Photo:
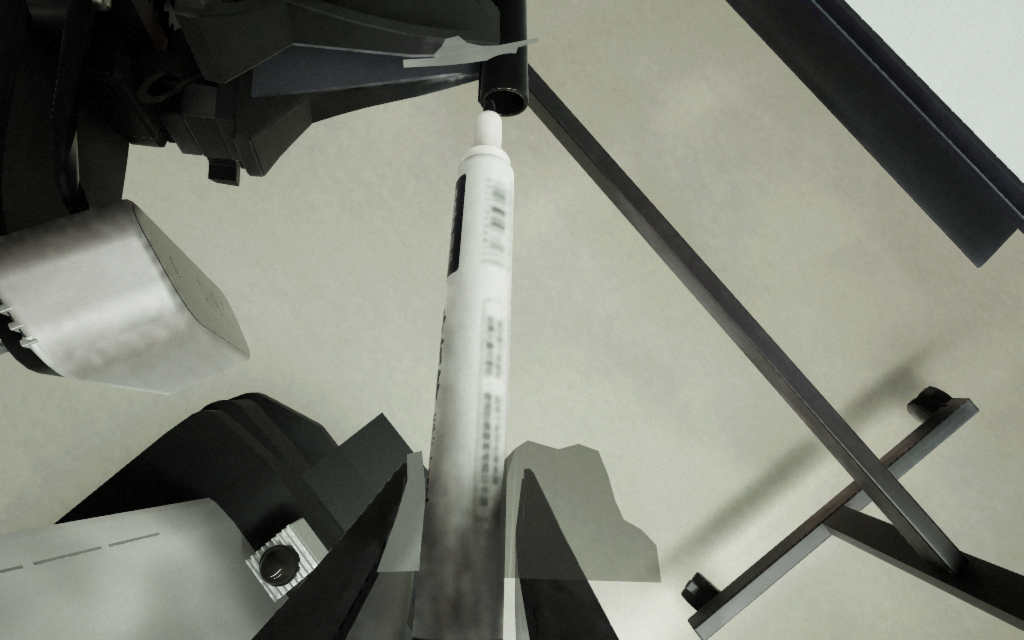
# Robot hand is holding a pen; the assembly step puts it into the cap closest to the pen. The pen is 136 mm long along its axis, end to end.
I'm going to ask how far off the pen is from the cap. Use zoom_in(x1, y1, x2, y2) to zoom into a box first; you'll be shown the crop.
zoom_in(410, 30, 590, 210)
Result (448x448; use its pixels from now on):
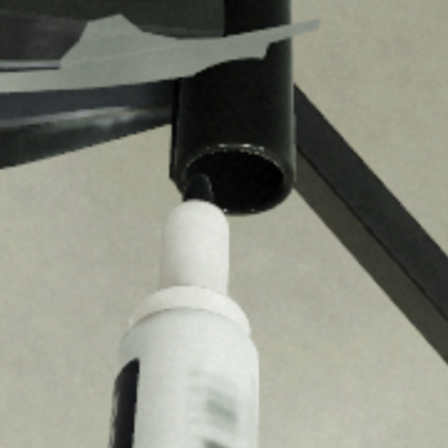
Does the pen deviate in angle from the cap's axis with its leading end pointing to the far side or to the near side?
Far side
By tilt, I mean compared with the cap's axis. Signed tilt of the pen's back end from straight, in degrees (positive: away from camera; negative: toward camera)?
-15.4°
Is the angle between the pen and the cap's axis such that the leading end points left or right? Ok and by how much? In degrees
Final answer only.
0.8° right
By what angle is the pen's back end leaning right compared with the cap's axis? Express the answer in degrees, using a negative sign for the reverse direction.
-0.8
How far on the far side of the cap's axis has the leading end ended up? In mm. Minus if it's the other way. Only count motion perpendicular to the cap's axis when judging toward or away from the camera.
-4
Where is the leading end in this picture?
[199, 176]
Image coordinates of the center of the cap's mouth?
[234, 182]
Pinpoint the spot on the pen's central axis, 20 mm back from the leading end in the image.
[191, 309]
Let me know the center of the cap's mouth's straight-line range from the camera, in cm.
16.7 cm
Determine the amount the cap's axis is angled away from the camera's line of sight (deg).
56.8
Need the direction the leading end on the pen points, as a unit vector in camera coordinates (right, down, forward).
[0.02, -0.90, 0.44]
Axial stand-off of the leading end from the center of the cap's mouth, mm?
2 mm
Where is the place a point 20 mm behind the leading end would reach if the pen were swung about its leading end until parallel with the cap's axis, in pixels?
[193, 339]
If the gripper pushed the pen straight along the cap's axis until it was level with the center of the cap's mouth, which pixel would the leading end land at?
[199, 158]
